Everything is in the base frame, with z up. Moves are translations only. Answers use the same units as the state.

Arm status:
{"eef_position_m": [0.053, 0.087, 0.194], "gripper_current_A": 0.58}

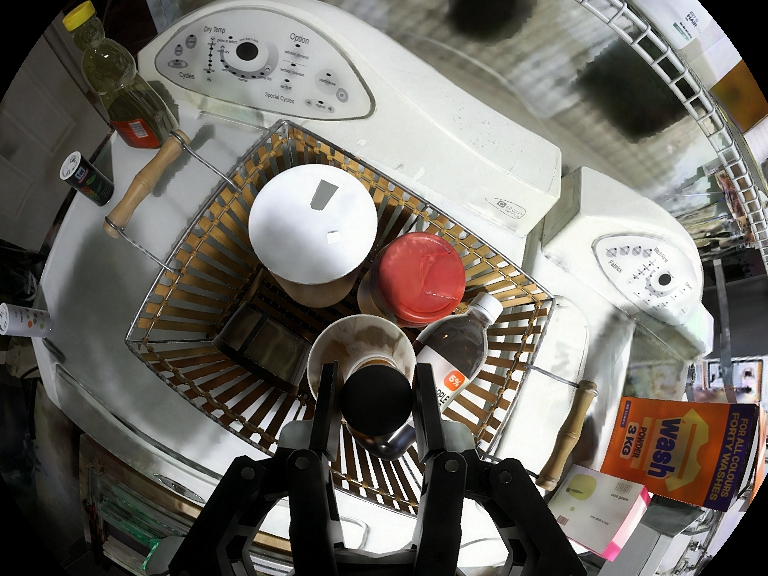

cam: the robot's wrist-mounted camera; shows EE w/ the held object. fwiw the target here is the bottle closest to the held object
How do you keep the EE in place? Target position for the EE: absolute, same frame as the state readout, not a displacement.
[0.053, 0.087, 0.194]
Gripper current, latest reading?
0.58 A
